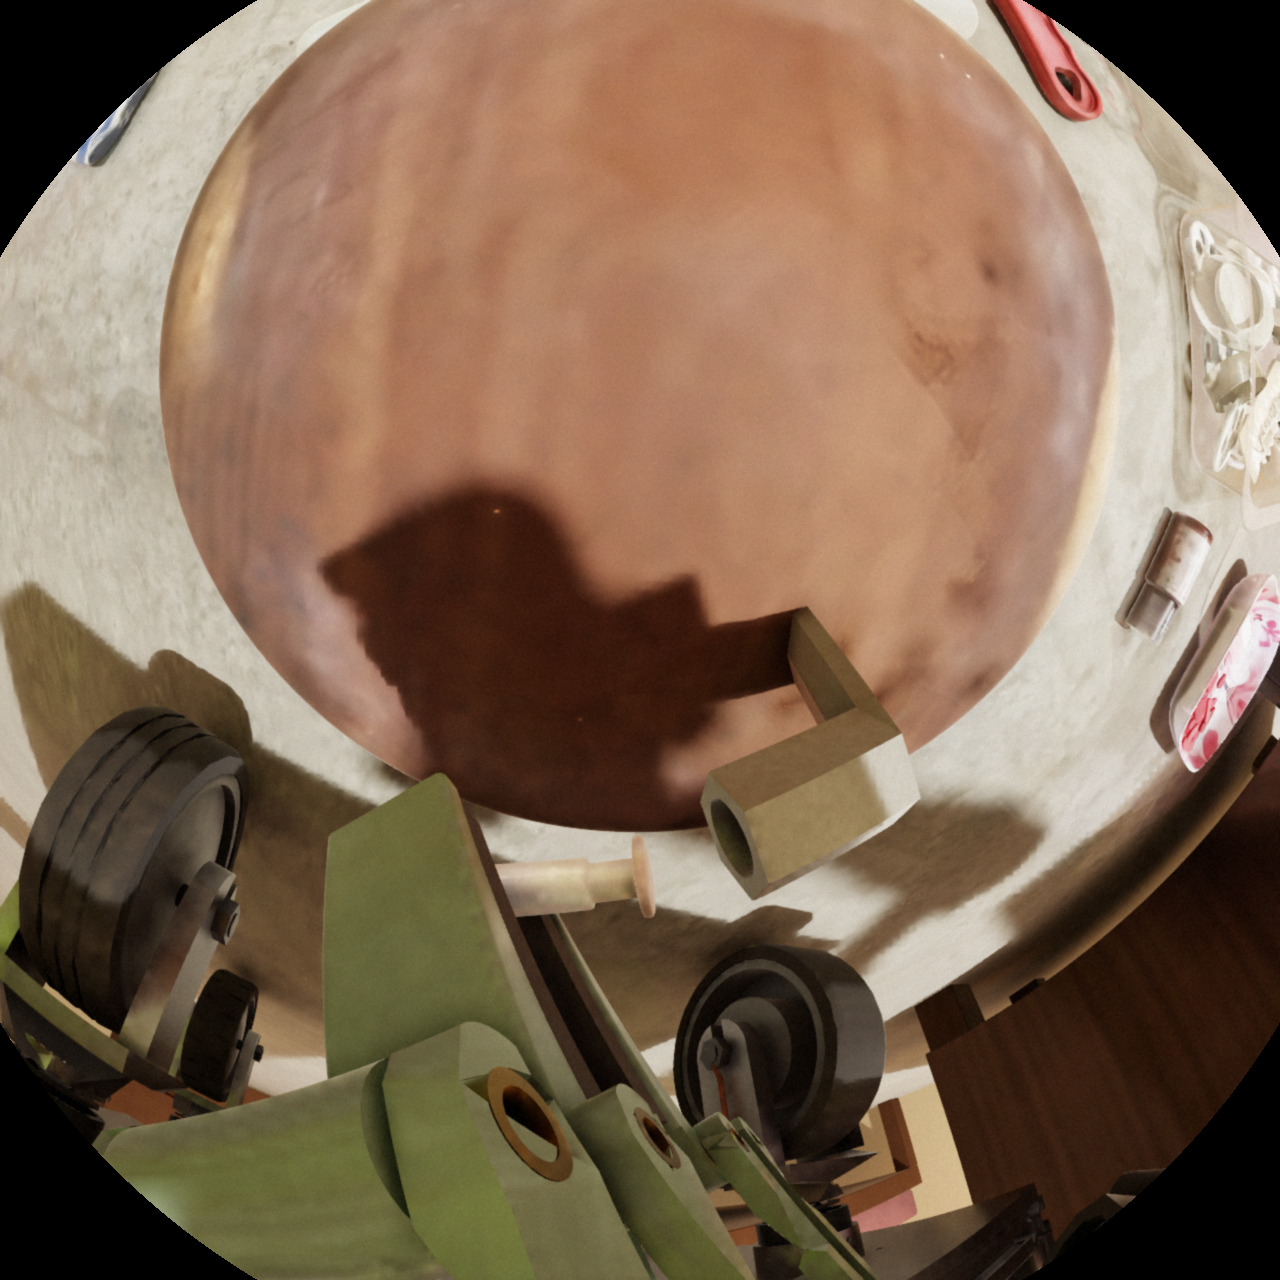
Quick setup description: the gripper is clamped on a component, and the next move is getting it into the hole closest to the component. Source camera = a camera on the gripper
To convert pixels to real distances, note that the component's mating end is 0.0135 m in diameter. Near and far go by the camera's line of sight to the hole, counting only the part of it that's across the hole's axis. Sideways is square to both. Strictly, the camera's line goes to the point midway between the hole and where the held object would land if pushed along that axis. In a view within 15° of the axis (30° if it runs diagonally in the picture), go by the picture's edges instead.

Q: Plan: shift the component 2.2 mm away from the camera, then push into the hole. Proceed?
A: Not yet. Tilt the component's tail end 13° down in the image and 12° towards the camera, pivoting on its leading end. Then make that move, and push it straight in.
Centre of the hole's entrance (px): x=730, y=839
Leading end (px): x=651, y=875
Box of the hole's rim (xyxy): [710, 798, 753, 878]
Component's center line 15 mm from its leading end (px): x=559, y=886
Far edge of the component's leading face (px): x=654, y=876
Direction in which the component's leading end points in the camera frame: [0.99, -0.17, -0.02]
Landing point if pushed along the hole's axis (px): x=735, y=840
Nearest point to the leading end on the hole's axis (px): x=648, y=873
